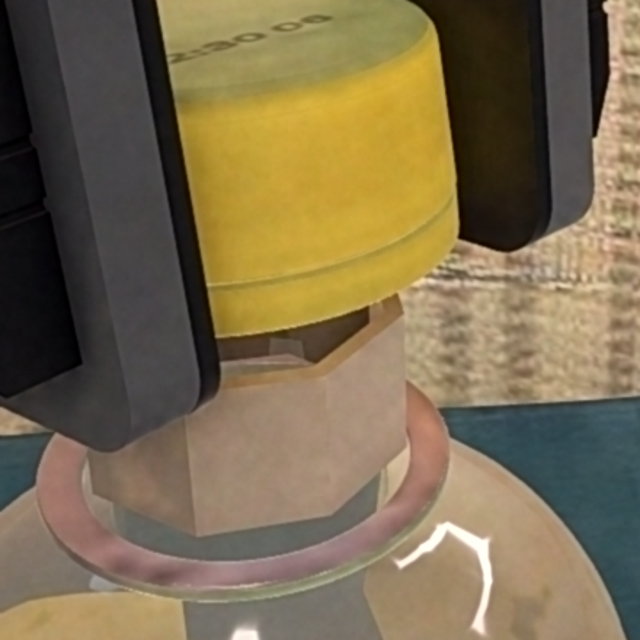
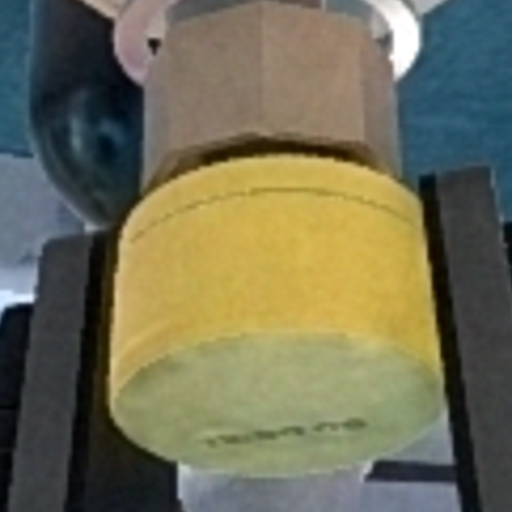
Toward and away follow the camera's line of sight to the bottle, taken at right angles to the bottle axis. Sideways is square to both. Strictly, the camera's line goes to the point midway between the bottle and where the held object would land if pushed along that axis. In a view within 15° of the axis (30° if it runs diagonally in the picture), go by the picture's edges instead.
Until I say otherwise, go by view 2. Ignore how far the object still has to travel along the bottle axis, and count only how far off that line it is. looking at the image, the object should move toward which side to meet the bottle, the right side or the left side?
the left side

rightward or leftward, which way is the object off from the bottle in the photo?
rightward

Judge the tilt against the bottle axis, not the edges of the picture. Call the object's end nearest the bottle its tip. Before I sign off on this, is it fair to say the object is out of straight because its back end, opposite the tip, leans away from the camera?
No

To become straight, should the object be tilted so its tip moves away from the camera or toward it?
It should be tilted so its tip moves toward the camera.

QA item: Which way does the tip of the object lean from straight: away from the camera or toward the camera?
The tip leans 10° away from the camera.

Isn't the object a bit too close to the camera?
No

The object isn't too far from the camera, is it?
Yes, it is.
